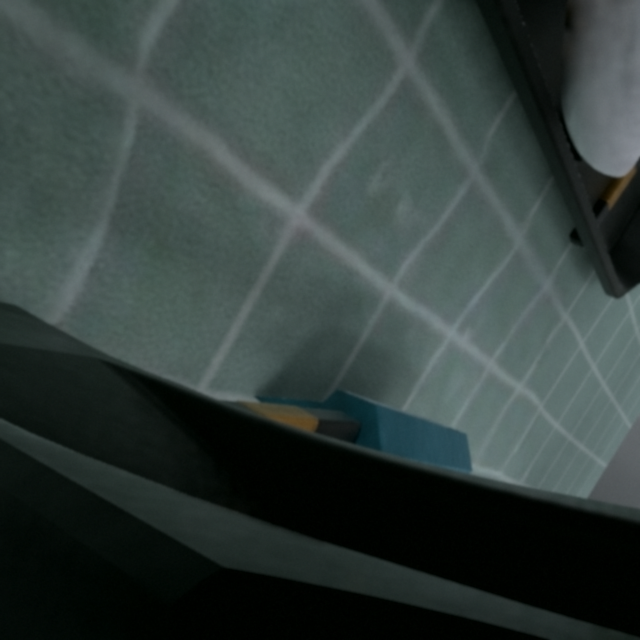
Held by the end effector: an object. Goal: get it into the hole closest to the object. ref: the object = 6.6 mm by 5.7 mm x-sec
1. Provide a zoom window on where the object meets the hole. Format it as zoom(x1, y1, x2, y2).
zoom(290, 360, 410, 480)
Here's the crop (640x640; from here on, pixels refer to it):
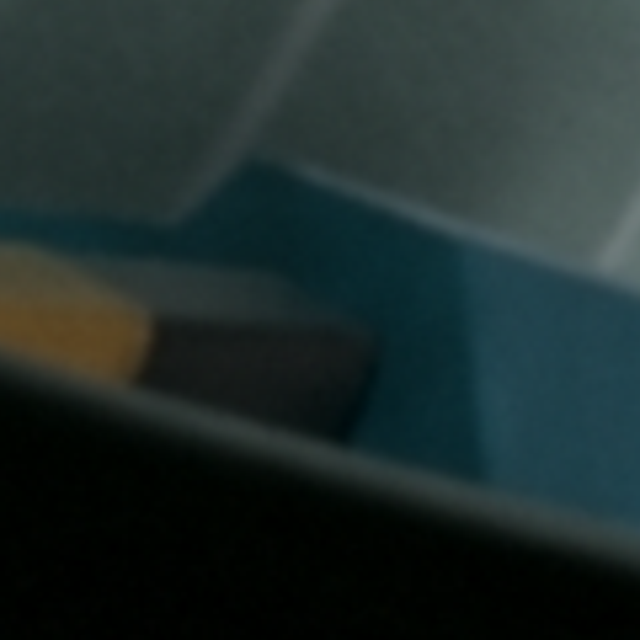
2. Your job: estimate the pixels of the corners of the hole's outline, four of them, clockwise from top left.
(235, 267), (392, 334), (314, 542), (158, 469)
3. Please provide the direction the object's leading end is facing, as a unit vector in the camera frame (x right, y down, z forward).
[0.48, 0.16, 0.86]
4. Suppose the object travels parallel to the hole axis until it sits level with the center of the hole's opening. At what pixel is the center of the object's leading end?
(336, 389)
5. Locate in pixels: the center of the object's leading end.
(295, 380)
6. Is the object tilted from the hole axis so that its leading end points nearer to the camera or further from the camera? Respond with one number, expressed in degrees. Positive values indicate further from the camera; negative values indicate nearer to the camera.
2
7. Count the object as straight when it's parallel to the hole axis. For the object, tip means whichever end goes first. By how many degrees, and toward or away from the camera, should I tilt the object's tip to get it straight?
2 degrees, toward the camera.
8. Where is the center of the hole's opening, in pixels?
(273, 402)
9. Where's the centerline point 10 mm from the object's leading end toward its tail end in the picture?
(167, 374)
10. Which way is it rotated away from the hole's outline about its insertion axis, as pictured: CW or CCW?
CW
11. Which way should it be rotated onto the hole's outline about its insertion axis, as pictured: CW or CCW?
CCW
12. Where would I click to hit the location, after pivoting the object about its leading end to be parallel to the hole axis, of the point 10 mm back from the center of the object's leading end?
(161, 349)
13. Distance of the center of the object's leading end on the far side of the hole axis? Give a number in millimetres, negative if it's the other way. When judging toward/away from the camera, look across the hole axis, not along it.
-2.5
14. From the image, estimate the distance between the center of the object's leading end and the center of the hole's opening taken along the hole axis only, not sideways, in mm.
3.4
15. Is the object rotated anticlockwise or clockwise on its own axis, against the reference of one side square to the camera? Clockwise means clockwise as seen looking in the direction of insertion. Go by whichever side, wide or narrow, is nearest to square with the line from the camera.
Clockwise
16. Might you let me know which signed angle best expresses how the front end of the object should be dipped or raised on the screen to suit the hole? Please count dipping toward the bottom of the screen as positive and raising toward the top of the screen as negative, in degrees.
+5°
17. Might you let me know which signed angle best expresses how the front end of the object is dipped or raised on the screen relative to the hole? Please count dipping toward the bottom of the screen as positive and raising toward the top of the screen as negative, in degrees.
-5°
